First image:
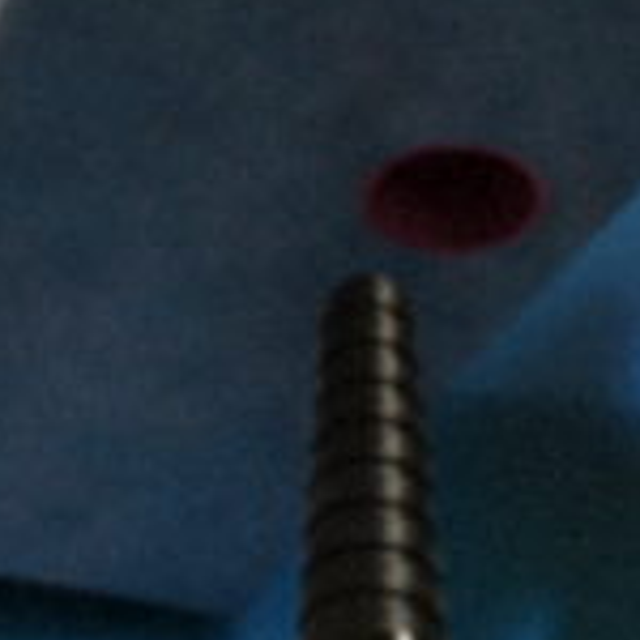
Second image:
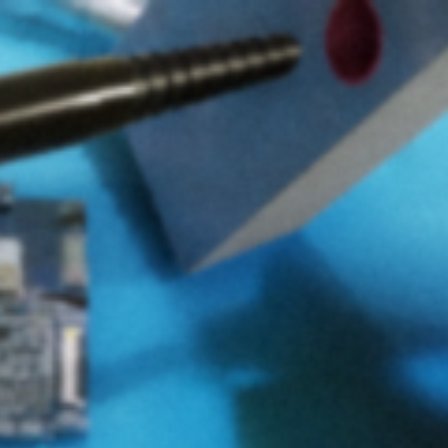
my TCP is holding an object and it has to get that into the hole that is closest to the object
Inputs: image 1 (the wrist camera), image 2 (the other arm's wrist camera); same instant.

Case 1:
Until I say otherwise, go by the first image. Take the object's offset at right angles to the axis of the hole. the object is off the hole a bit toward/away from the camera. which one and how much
away, 3.7 mm

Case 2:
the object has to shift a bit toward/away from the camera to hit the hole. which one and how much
toward, 3.7 mm

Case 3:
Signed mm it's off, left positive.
6.1 mm

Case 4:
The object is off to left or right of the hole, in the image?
Left

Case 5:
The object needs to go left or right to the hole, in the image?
Right

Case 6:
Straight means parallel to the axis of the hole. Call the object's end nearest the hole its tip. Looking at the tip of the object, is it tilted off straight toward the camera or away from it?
Away

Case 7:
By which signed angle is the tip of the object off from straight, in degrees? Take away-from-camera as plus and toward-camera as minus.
+8.7°

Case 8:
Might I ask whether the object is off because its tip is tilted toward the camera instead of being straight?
No
